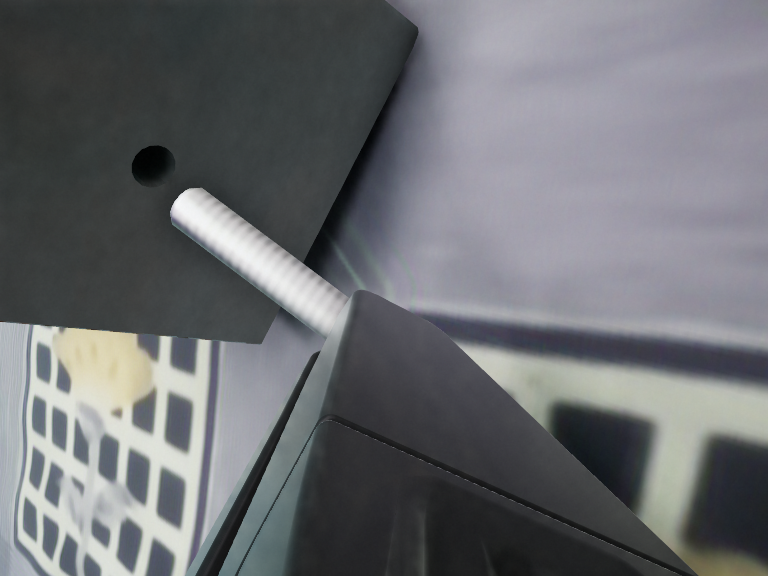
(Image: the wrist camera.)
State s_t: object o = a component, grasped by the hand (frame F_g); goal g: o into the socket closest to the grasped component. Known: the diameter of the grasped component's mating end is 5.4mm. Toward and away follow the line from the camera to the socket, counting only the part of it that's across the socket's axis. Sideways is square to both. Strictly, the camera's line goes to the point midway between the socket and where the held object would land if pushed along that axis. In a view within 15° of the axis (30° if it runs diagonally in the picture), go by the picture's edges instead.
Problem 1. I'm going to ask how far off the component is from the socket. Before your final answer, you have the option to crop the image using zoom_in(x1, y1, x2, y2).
zoom_in(10, 0, 420, 410)
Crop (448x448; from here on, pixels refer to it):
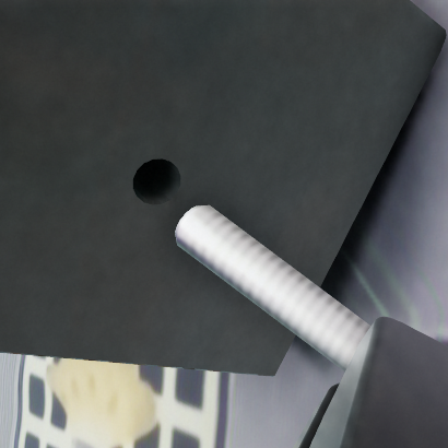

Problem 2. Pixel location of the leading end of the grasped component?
(188, 221)

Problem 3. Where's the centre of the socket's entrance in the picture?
(157, 182)

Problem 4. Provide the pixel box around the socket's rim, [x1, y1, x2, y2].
[133, 158, 180, 204]

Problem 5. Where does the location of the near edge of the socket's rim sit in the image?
(140, 166)

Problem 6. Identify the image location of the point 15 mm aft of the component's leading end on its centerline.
(300, 305)

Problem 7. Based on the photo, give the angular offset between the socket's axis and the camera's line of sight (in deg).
31

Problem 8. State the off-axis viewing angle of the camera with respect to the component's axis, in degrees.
68

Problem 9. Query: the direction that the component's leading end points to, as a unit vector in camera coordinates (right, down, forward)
[-0.80, -0.60, 0.06]

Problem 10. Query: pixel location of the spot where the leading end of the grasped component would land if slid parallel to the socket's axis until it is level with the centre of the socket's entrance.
(130, 166)

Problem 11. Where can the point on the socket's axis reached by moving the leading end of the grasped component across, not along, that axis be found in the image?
(216, 236)

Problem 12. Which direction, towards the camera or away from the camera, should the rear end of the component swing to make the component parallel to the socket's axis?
Towards

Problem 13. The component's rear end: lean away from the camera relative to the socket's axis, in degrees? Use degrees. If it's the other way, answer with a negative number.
32

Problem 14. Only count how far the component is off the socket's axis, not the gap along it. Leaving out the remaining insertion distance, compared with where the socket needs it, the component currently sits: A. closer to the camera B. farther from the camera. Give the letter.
A
